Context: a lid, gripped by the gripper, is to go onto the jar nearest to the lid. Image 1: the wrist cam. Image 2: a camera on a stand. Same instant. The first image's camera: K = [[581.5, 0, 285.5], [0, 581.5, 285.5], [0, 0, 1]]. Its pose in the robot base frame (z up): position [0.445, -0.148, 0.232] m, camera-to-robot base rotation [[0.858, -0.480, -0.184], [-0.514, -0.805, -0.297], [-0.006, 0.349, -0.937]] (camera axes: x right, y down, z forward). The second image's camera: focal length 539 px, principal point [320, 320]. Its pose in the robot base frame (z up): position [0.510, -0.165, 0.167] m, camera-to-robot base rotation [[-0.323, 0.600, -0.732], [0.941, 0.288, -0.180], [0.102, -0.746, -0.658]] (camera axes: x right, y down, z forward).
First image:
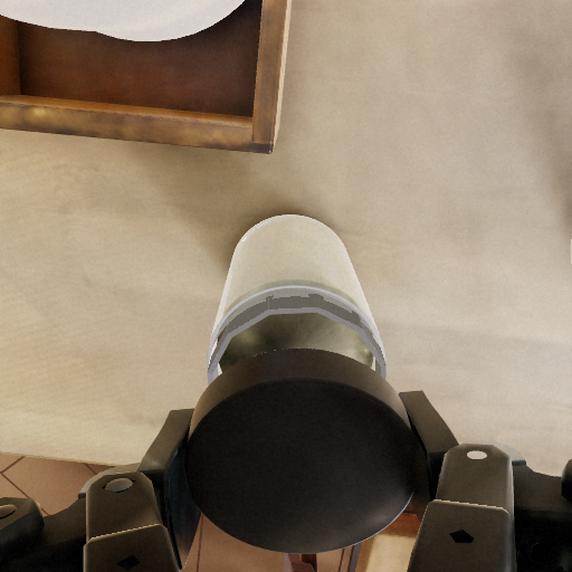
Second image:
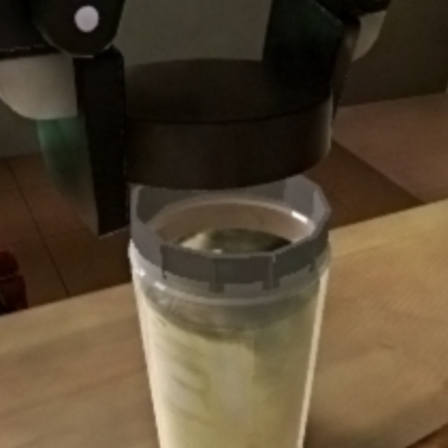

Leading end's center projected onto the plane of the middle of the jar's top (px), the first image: [299, 411]
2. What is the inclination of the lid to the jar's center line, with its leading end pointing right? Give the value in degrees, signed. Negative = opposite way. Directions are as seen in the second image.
+4
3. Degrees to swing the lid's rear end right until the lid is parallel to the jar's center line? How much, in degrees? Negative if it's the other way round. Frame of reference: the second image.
+4
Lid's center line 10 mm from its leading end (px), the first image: [301, 466]
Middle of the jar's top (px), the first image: [296, 389]
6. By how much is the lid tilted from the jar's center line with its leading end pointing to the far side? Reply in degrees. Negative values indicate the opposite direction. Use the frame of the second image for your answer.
-4
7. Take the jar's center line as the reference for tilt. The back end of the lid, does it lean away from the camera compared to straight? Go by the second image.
Yes
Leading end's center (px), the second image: [214, 145]
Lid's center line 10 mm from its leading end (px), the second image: [210, 99]
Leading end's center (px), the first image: [299, 436]
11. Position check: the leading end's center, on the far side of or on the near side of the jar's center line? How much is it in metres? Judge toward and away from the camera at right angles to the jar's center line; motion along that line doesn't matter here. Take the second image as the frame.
Far side, 0.005 m
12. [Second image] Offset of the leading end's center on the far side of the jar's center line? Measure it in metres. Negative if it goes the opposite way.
+0.005
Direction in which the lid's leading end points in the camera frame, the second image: [-0.03, 0.79, 0.62]
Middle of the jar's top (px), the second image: [232, 200]
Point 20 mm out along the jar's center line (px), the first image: [298, 436]
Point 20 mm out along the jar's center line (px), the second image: [232, 114]
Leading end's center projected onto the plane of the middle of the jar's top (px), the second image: [215, 189]
